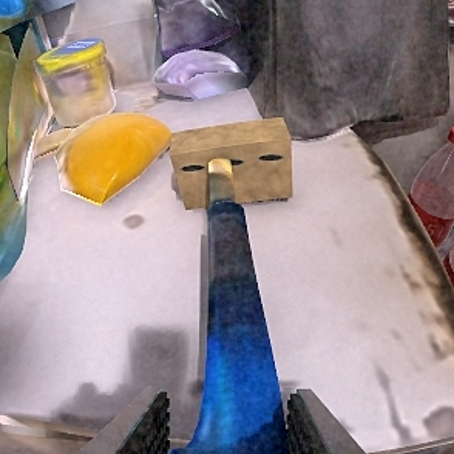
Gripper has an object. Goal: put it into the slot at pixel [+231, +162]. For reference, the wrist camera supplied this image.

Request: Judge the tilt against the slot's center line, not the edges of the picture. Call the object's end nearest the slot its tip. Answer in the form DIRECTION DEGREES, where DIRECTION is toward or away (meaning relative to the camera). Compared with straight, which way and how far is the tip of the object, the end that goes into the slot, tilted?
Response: away 3

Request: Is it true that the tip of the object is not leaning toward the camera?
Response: Yes

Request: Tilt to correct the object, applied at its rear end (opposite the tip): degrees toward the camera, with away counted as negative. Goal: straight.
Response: -3°

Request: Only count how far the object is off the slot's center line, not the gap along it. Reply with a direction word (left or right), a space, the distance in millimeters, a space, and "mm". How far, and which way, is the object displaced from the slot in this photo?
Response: left 7.1 mm

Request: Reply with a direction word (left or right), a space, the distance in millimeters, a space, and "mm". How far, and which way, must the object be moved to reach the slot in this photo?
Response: right 7.1 mm

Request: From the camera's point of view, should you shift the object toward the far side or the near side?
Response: The far side

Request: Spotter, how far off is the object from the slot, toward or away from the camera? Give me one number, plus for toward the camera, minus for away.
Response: +5.1 mm
